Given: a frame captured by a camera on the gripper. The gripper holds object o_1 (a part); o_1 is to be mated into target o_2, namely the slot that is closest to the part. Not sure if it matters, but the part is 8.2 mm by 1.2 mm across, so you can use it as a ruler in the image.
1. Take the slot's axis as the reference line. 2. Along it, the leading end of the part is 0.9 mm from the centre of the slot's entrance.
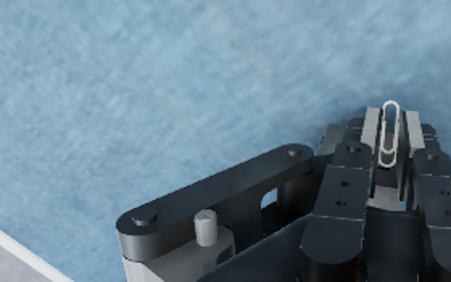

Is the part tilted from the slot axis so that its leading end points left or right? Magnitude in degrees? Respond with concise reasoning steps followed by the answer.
Leading end at [386, 167]
20 mm back along its center line: [390, 121]
If it were straight, that would be at [393, 126]
The difference has a component of 3.4 px left
At about 2.41 px/mm, that's 3.4 / 2.41 = 1.4 mm
Its back end leans asin(1.4 / 20) = 4° that way, so its leading end points right
So: Right, 4°
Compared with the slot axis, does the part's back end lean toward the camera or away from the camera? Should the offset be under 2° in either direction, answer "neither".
Away
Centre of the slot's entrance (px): [379, 167]
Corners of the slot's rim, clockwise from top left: [369, 165], [390, 168], [389, 170], [369, 167]
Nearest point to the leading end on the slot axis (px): [379, 166]
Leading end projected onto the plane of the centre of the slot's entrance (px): [386, 168]
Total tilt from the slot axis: 19°
